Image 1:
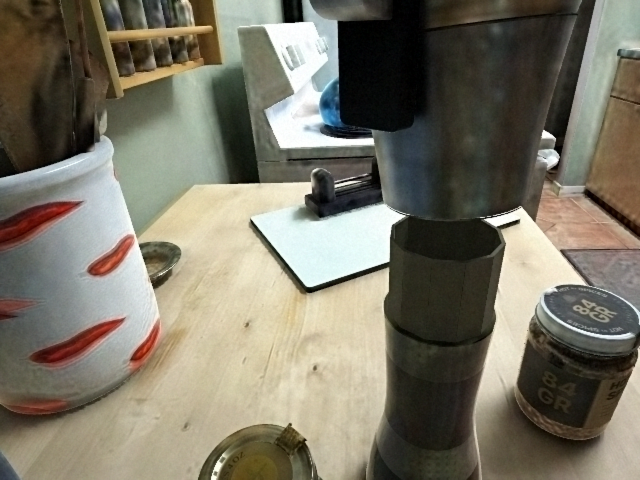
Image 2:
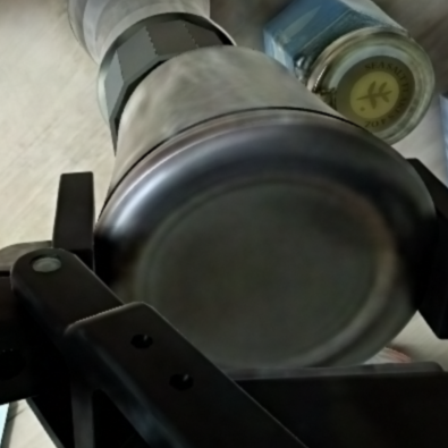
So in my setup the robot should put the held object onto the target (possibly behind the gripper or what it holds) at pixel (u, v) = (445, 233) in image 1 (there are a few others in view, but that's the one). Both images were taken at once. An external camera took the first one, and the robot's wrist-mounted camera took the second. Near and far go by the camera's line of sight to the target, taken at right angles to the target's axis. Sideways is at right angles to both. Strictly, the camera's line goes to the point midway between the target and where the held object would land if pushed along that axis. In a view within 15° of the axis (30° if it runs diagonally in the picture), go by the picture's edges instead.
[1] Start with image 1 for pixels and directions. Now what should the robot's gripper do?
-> Swing the held object's rear end 4° right and 4° closer to the camera, pivoting on its leading end. Move the held object 0.9 mm left and 5.6 mm farther from the camera. Then guide it straight on.
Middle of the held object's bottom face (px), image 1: [452, 195]
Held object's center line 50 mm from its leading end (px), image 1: [456, 38]
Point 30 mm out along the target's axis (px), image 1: [453, 158]
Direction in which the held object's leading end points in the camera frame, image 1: [0.11, 0.91, 0.40]
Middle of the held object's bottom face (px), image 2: [213, 136]
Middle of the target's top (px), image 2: [186, 126]
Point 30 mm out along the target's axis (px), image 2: [203, 169]
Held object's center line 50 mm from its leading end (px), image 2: [252, 248]
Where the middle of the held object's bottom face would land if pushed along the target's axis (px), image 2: [202, 112]
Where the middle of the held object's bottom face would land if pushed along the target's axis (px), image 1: [447, 240]
